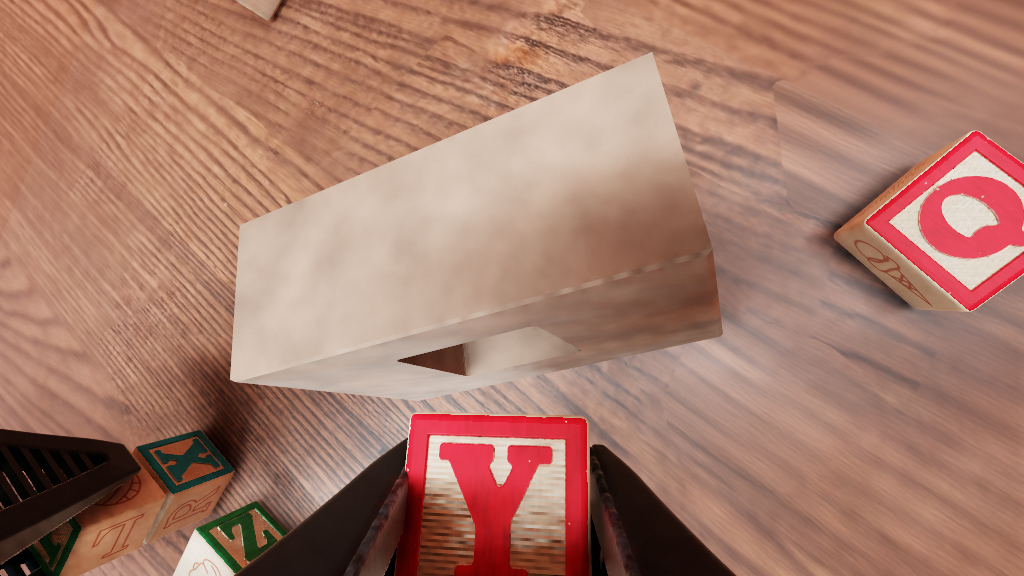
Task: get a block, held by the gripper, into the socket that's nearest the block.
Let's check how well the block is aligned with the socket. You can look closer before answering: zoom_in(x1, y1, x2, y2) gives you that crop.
zoom_in(200, 106, 670, 576)
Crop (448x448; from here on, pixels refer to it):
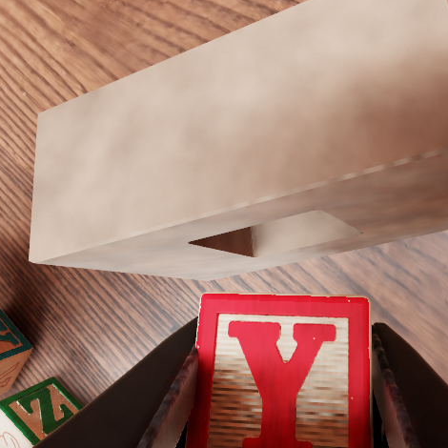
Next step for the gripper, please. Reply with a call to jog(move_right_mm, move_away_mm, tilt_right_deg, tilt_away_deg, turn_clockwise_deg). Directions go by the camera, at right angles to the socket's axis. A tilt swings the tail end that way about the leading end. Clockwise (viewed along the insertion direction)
jog(-1.0, 8.3, 10, -1, -17)
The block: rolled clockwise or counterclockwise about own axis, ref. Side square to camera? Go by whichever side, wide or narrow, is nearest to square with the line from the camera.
counterclockwise
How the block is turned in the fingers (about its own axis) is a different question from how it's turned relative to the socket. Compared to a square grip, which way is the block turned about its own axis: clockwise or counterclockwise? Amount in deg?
counterclockwise, 6°
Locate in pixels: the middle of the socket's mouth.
(281, 237)
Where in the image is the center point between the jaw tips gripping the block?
(293, 368)
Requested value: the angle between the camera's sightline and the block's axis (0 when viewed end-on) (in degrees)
86°
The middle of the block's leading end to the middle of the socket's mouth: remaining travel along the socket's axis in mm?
15 mm
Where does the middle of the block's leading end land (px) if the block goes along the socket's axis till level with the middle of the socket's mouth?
(285, 228)
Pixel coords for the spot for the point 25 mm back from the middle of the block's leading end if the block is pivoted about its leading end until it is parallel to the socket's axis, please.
(312, 438)
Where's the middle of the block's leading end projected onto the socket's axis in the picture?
(290, 302)
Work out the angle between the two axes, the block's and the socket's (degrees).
10°
